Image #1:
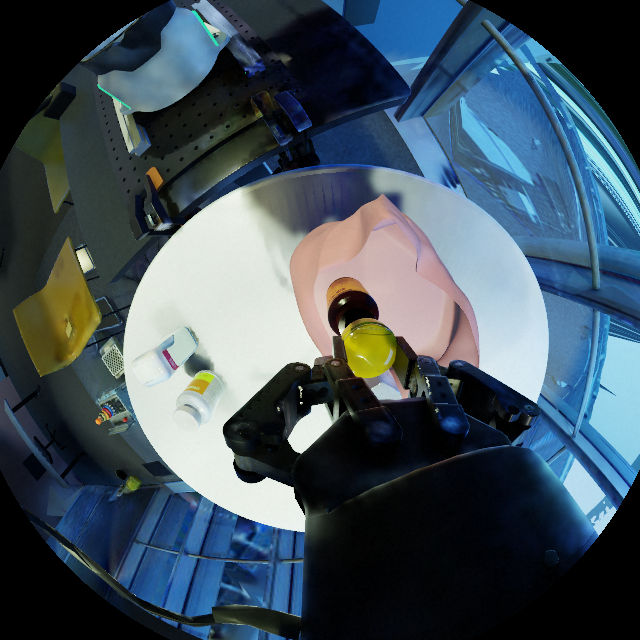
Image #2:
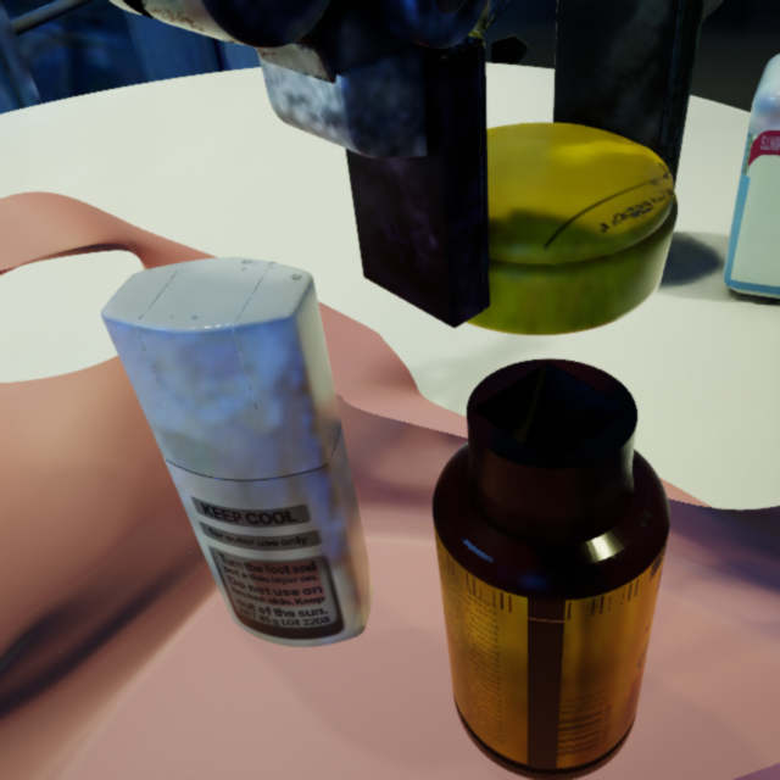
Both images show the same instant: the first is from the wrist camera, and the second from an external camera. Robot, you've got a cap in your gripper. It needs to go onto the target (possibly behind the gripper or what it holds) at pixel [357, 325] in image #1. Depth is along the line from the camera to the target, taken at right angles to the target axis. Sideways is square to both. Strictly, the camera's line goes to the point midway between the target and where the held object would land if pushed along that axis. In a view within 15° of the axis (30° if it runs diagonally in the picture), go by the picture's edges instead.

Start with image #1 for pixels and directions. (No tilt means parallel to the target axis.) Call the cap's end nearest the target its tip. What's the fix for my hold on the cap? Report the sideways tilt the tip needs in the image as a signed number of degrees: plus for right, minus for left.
3°

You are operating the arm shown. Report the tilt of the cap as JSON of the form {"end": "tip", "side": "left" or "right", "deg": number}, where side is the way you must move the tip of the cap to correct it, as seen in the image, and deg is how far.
{"end": "tip", "side": "right", "deg": 3}

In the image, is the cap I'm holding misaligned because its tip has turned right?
No

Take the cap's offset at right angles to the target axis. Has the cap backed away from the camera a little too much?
Yes

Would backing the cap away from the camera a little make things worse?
Yes

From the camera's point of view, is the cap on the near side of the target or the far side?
The far side.

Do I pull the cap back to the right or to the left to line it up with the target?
left

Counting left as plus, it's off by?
-0.9 mm

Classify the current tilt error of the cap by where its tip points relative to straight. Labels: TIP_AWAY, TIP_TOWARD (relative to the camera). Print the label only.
TIP_AWAY
